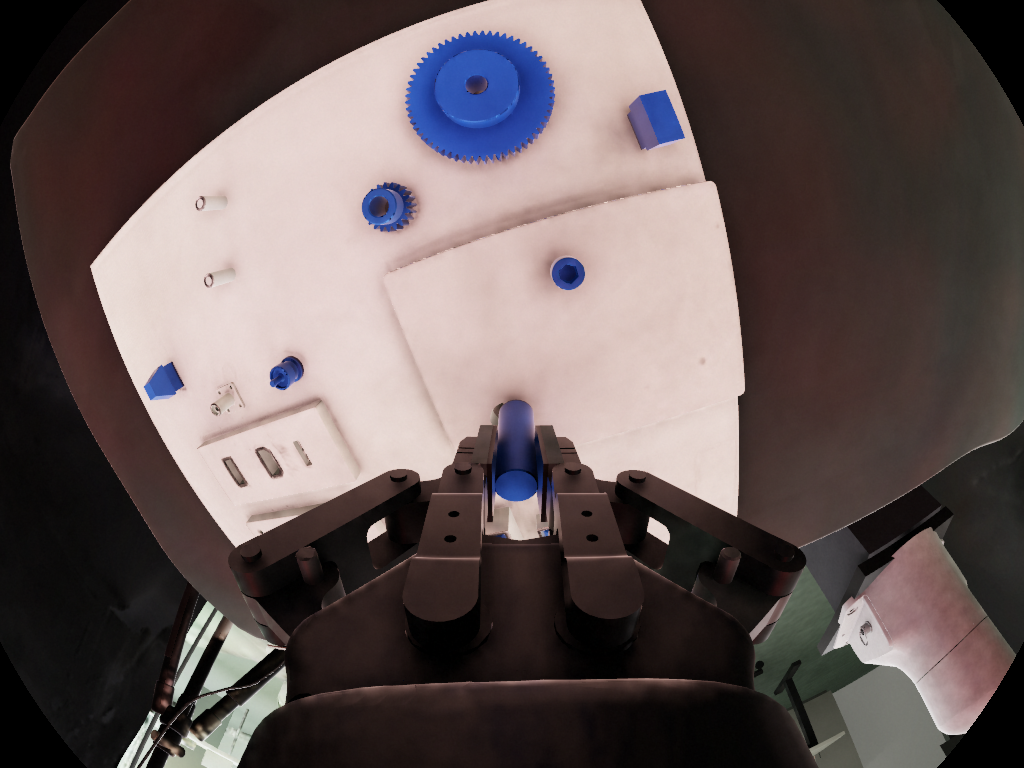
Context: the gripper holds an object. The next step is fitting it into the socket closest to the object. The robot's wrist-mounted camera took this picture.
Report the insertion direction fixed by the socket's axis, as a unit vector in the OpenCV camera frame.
[0.02, -0.40, 0.92]
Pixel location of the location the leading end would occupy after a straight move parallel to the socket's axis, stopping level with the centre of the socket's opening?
(516, 411)
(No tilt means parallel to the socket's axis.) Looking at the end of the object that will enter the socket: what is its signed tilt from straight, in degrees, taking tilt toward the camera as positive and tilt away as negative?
4°
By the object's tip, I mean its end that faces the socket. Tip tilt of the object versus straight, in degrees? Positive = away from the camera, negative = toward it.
-4°
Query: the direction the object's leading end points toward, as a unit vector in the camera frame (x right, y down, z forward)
[0.01, -0.46, 0.89]
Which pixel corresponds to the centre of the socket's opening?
(508, 418)
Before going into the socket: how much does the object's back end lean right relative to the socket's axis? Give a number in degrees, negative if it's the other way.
+1
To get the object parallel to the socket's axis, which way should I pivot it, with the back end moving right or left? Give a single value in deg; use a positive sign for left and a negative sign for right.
+1
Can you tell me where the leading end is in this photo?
(516, 414)
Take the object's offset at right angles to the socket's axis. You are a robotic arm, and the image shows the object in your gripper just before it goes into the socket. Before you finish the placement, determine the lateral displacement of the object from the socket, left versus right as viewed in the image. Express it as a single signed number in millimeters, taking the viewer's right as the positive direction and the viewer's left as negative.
+3.5 mm
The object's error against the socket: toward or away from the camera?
Toward
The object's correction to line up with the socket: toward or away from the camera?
Away
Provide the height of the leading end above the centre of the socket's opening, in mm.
2.3 mm
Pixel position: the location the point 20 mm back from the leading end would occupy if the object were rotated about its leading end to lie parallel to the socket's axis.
(515, 436)
